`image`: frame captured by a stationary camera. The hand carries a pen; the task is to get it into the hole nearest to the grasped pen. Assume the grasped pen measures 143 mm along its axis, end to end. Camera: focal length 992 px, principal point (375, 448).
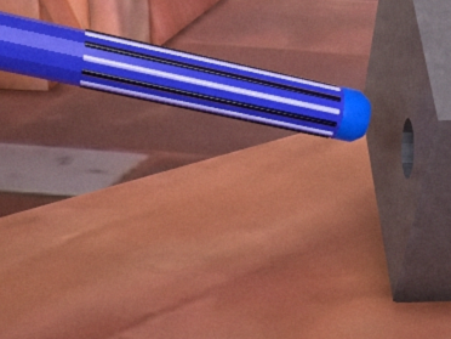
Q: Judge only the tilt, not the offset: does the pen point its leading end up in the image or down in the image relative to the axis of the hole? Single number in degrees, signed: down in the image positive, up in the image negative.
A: 10
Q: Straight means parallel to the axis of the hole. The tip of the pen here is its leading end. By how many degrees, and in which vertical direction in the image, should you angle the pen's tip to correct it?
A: 10° up
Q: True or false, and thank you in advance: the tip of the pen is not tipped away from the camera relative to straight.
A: False
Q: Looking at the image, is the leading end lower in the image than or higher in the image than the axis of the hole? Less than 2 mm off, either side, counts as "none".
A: higher
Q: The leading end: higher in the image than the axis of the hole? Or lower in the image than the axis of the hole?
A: higher
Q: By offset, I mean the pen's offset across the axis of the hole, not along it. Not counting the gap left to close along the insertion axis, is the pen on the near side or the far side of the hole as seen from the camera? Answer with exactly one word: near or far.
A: near
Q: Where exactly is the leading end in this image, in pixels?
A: (364, 118)
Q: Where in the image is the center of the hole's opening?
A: (407, 148)
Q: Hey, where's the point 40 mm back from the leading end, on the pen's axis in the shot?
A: (56, 53)
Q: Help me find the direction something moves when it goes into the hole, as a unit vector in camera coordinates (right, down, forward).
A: [0.98, -0.05, 0.18]
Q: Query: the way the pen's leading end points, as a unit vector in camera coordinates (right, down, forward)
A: [0.94, 0.09, 0.34]
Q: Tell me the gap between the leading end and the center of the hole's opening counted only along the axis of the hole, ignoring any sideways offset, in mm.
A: 6.4 mm
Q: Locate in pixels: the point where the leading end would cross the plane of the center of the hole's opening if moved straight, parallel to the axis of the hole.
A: (410, 119)
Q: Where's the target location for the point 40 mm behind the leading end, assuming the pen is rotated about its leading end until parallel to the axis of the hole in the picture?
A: (58, 115)
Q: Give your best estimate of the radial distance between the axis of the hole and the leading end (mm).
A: 4.2 mm
